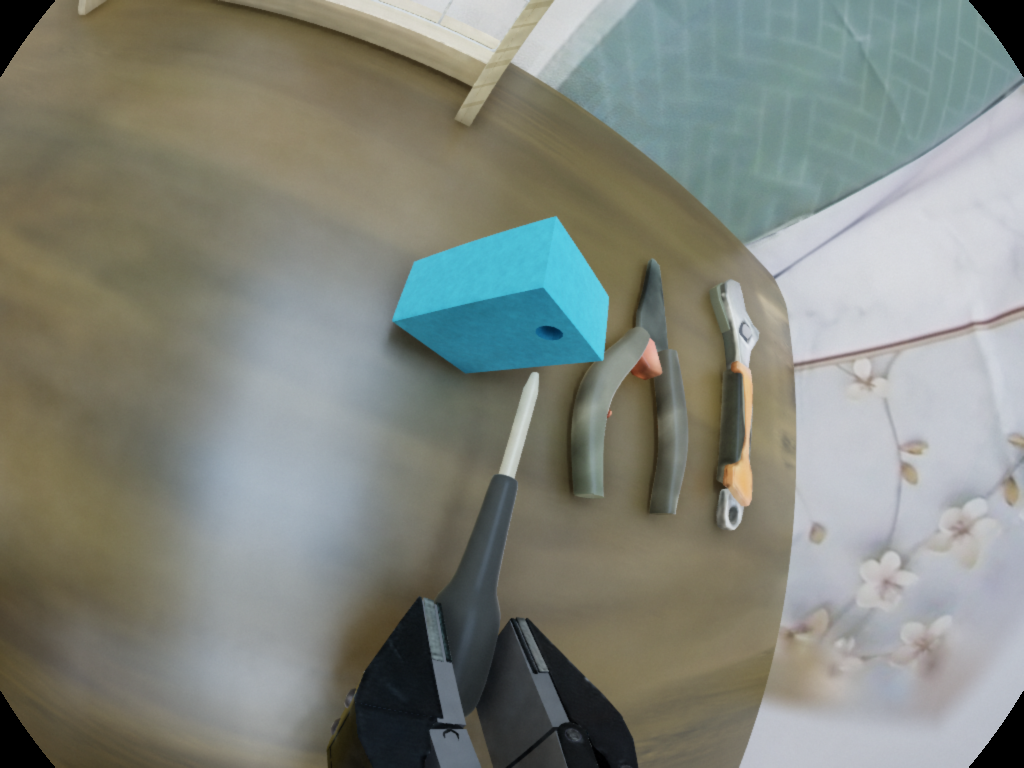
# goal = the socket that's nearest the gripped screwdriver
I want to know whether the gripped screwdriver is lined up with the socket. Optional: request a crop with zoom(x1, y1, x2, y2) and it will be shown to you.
zoom(460, 280, 660, 480)
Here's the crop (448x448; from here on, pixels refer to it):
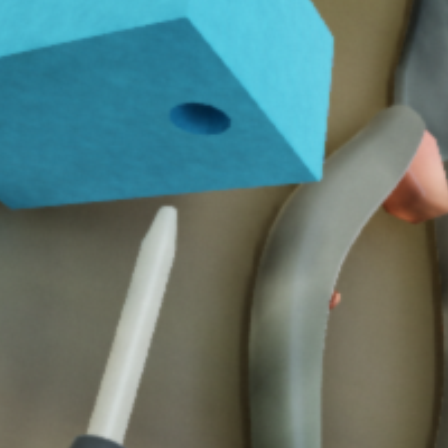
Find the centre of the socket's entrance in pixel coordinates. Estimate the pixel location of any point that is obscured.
(199, 119)
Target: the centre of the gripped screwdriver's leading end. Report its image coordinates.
(169, 209)
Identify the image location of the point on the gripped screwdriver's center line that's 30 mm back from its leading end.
(112, 410)
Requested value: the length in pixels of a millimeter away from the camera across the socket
3.4
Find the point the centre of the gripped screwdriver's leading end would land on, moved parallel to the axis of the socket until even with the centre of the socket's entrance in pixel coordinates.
(184, 125)
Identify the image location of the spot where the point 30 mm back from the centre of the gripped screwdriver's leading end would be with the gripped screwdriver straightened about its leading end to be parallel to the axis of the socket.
(130, 416)
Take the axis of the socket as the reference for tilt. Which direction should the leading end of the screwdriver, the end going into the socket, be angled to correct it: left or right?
left
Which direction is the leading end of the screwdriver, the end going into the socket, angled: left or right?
right
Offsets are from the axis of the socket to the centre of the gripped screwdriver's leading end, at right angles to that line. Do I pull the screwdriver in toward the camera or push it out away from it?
Pull it in toward the camera, 3 mm.
